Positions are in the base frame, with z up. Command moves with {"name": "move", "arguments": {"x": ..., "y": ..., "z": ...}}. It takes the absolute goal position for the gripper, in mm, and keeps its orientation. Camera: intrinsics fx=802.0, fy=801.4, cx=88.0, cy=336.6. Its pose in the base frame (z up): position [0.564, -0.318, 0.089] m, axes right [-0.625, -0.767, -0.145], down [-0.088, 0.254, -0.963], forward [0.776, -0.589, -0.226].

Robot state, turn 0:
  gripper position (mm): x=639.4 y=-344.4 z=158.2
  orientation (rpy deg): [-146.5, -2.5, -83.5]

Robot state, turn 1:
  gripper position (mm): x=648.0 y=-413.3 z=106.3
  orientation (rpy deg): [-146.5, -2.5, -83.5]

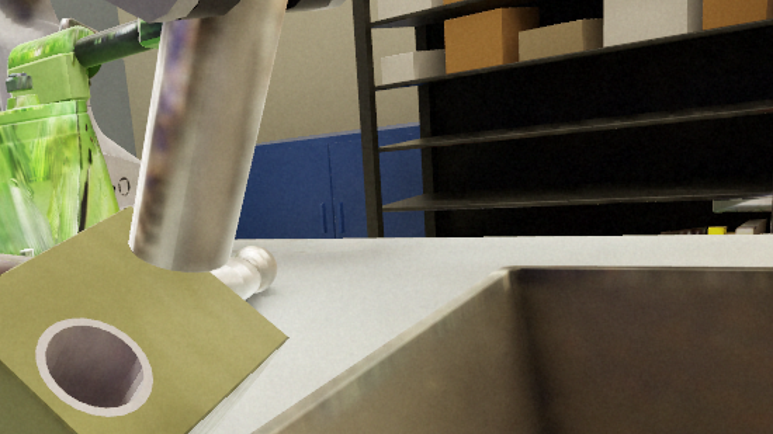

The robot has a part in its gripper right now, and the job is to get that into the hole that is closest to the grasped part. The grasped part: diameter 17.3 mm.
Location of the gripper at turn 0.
x=639.4 y=-344.4 z=158.2

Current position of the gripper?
x=648.0 y=-413.3 z=106.3
